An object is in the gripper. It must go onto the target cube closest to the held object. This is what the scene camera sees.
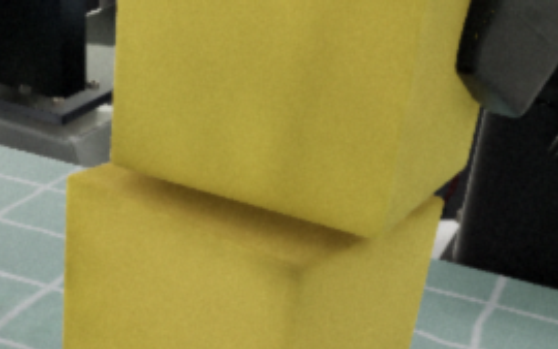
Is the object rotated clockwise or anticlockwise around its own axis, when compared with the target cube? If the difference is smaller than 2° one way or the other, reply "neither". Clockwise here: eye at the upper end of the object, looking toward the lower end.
anticlockwise

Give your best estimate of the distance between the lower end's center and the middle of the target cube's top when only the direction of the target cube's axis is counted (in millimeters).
1.6

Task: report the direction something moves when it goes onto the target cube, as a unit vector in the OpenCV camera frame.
[-0.11, 0.83, 0.54]

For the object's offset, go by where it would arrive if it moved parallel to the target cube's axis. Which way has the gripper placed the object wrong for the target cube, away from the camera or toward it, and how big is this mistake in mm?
Away from the camera, 3.7 mm.

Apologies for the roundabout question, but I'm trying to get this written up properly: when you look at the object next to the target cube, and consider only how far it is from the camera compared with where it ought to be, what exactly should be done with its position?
Move it closer to the camera

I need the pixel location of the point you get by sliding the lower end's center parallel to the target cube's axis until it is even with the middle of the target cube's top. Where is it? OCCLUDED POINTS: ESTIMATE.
(295, 179)

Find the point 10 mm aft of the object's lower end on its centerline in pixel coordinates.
(308, 88)

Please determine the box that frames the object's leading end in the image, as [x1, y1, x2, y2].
[106, 111, 466, 243]

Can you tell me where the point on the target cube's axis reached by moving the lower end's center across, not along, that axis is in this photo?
(263, 173)

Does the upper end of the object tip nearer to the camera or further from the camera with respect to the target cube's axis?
further

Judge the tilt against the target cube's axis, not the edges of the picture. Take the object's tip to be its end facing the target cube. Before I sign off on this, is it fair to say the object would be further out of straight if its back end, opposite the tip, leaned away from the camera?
Yes

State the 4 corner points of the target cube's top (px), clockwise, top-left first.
(61, 172), (233, 122), (449, 197), (300, 272)

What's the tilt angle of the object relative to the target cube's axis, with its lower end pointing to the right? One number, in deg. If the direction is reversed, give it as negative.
0

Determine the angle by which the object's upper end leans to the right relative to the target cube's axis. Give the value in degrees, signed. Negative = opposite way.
0

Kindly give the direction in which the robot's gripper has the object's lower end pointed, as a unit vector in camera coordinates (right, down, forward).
[-0.11, 0.85, 0.52]

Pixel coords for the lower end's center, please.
(297, 167)

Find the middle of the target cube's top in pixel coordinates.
(261, 185)

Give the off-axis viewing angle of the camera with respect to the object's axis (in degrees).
73
